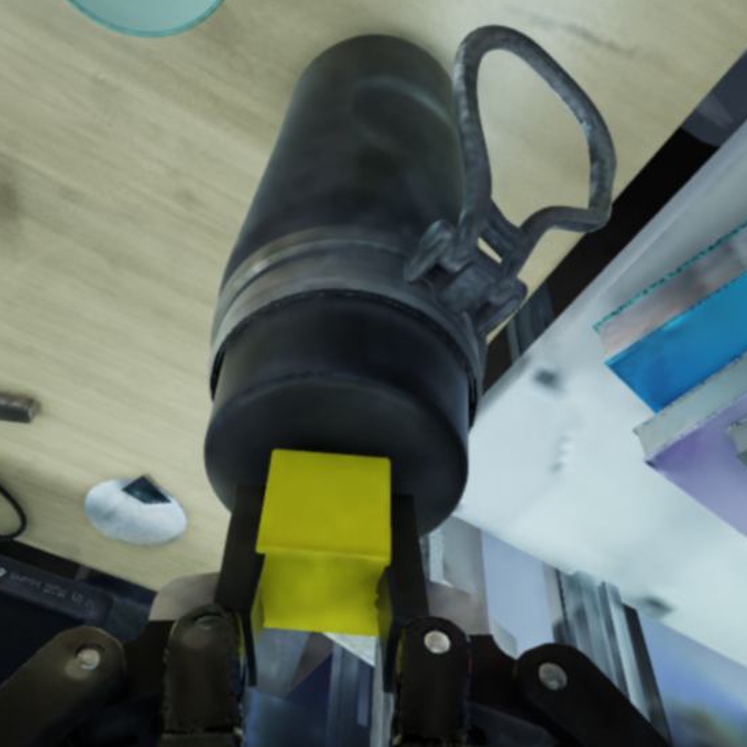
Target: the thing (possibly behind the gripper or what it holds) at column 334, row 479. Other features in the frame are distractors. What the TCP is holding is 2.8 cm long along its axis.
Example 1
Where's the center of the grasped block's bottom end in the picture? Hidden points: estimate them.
(330, 493)

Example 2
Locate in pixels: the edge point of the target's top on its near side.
(345, 379)

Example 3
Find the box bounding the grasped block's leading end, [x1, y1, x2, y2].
[272, 447, 390, 535]

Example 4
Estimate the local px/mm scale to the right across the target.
4.2

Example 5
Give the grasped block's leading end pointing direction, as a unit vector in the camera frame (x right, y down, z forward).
[0.07, -0.62, 0.78]

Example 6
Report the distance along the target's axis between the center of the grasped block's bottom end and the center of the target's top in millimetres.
4.9 mm

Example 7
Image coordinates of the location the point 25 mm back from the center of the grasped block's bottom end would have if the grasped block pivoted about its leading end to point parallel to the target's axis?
(320, 583)

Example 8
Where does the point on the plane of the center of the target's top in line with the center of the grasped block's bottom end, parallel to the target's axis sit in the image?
(332, 477)

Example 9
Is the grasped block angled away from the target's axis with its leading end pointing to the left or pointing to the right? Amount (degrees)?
left, 0.5°

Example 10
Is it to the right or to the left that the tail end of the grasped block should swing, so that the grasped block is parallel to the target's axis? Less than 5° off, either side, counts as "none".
none

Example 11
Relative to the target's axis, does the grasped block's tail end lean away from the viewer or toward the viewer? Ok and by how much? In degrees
toward, 1.3°

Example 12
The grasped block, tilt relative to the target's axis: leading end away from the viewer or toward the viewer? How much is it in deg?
away, 1.3°

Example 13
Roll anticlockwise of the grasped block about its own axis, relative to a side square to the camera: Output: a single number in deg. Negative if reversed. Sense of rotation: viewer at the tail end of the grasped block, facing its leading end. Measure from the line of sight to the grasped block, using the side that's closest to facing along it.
2.9

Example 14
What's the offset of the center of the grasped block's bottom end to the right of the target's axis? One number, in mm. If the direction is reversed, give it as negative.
-0.5

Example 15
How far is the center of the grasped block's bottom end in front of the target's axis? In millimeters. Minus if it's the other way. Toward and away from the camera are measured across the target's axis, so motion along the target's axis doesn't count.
0.5
